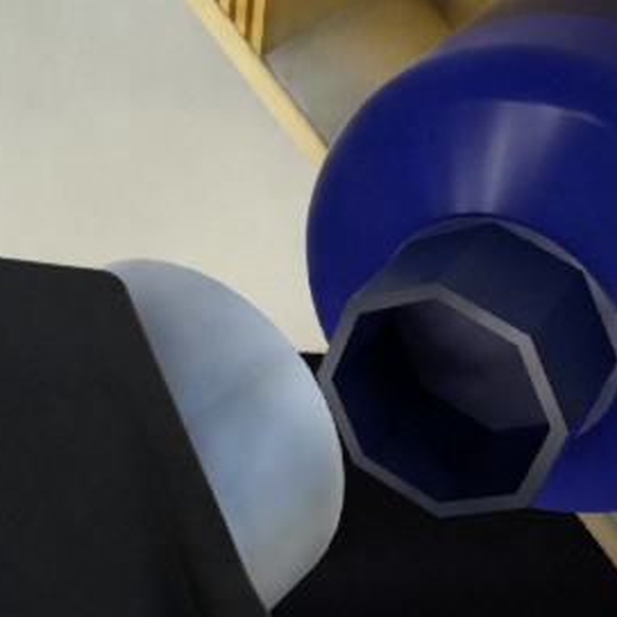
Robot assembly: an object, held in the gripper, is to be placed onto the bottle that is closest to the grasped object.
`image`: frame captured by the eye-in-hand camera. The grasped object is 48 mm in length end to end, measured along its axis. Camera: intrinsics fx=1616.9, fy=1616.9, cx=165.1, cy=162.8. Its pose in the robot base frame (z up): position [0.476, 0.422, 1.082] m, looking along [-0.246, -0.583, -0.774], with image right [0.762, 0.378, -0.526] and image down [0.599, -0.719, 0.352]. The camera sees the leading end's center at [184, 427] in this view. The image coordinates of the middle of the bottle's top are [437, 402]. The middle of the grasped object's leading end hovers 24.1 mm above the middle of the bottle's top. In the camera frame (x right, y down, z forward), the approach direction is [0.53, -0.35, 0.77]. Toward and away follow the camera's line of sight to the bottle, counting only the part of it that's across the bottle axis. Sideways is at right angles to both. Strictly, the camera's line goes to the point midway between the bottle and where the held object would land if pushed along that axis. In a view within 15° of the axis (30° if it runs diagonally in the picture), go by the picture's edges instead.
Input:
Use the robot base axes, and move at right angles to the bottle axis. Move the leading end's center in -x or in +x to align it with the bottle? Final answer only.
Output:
+x
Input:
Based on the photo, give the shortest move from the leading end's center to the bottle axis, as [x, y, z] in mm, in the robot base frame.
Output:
[13.5, -1.1, 0.0]
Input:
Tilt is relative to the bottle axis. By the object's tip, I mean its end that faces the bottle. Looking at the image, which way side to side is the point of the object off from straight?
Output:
Right
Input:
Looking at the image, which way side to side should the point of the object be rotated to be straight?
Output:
Left
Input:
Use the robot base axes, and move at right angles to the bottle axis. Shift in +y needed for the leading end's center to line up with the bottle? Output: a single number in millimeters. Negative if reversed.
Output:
-1.1
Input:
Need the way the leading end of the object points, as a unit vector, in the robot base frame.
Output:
[0.06, 0.00, -1.00]
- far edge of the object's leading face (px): [102, 520]
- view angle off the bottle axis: 38 degrees
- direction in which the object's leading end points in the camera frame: [0.57, -0.31, 0.76]
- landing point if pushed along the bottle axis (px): [322, 299]
